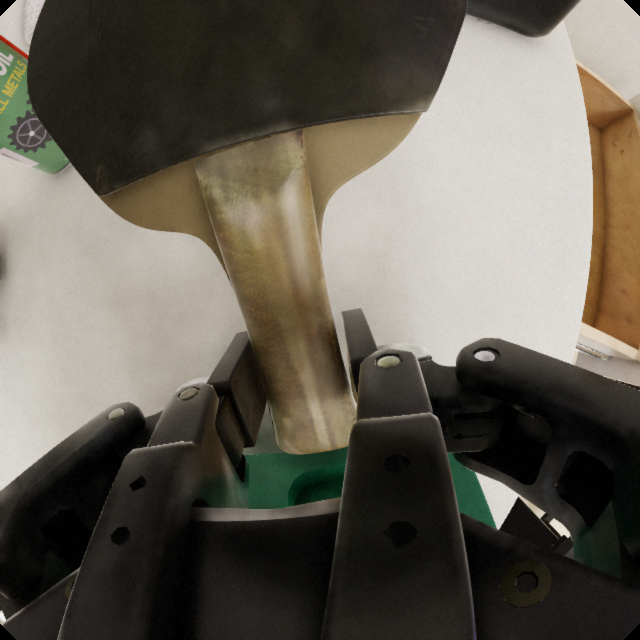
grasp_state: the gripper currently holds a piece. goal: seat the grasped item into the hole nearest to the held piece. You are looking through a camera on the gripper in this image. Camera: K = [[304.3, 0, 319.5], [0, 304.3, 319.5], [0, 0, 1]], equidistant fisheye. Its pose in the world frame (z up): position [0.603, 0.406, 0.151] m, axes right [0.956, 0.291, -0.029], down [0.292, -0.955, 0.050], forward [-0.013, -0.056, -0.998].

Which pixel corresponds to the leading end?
(319, 434)

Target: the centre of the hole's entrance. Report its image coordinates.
(333, 493)

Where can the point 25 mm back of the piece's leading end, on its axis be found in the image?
(305, 381)

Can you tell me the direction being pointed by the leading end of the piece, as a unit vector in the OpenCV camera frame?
[0.18, 0.90, 0.40]

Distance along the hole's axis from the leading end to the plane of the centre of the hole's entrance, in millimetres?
12.9 mm

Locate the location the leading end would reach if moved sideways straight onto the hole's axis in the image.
(329, 478)

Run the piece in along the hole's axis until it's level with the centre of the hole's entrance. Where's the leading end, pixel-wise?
(323, 451)

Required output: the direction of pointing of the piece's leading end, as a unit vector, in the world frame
[0.43, -0.83, -0.35]

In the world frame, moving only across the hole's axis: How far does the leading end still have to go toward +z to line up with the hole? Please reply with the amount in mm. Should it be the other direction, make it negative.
17.3

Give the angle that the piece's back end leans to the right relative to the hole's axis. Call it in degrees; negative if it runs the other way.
0

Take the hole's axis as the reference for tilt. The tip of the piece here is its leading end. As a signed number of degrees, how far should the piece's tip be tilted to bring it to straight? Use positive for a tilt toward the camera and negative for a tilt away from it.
-9°

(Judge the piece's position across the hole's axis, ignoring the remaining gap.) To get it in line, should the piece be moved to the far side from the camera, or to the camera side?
To the camera side, 20.0 mm.

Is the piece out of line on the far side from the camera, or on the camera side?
On the far side from the camera, 20.0 mm.

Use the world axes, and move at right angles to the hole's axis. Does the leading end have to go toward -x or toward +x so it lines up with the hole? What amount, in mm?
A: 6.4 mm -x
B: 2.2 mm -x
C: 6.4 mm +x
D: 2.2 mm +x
C

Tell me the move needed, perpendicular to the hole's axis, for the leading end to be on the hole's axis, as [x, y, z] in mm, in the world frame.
[6.4, -7.7, 17.3]
